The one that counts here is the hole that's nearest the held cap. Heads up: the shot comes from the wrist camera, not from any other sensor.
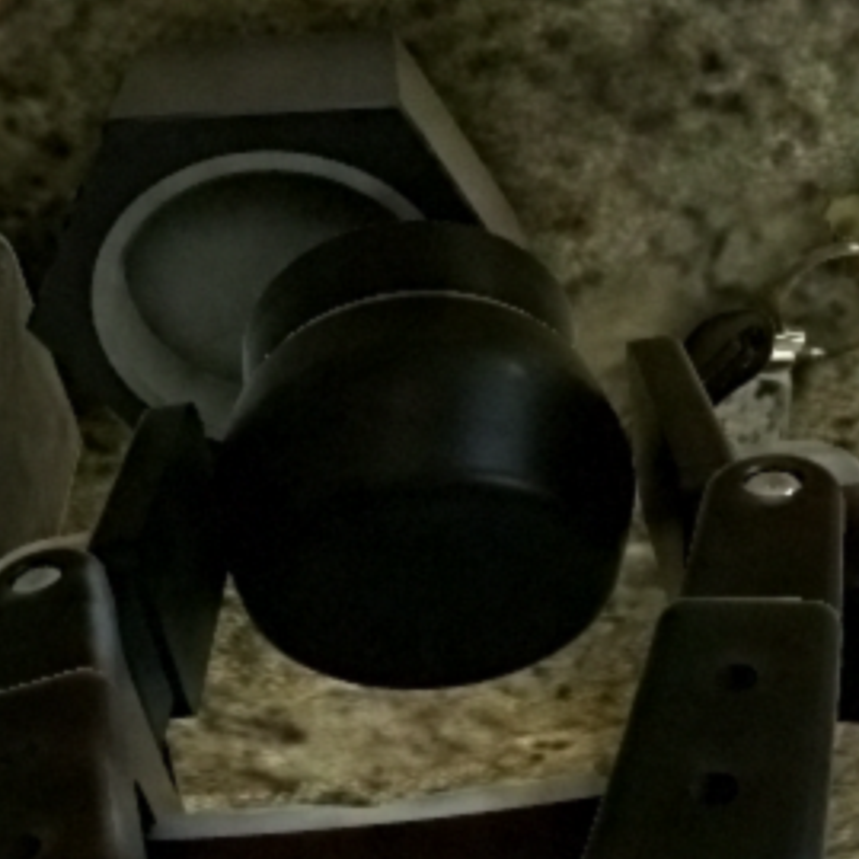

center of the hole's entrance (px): (274, 315)
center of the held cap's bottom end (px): (411, 355)
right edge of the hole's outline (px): (441, 316)
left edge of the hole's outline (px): (111, 316)
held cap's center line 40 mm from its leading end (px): (432, 587)
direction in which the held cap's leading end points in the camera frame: [-0.05, -0.69, 0.72]
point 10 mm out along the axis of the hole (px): (270, 358)
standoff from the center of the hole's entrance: 8.4 mm
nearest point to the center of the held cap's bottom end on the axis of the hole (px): (271, 351)
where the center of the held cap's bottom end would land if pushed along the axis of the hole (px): (408, 320)
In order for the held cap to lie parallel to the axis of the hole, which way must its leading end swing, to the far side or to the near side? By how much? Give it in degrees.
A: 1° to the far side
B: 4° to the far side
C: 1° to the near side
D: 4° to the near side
B
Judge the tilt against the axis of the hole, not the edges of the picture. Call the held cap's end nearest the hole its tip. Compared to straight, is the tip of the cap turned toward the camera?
Yes
